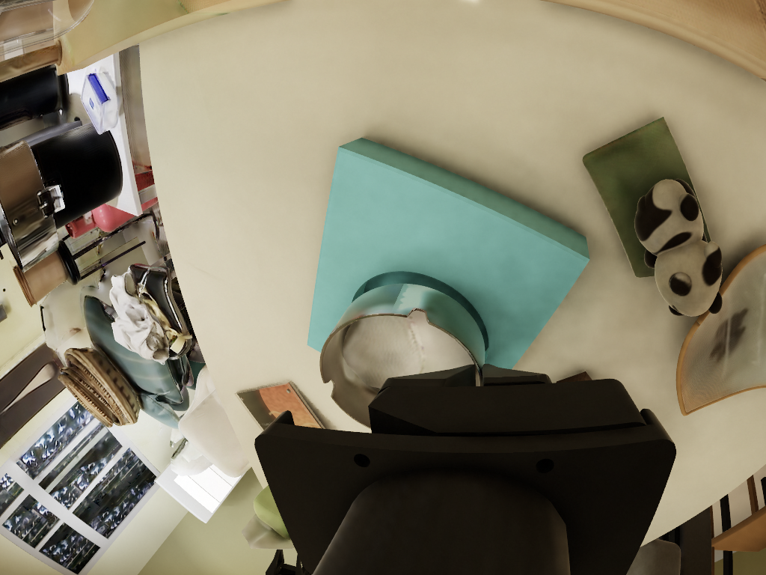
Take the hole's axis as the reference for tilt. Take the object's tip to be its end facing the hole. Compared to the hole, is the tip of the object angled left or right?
Left.
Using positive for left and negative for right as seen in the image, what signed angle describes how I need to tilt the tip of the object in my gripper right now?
-7°
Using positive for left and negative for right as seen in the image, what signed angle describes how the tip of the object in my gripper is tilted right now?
7°
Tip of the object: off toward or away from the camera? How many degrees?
Away, 10°
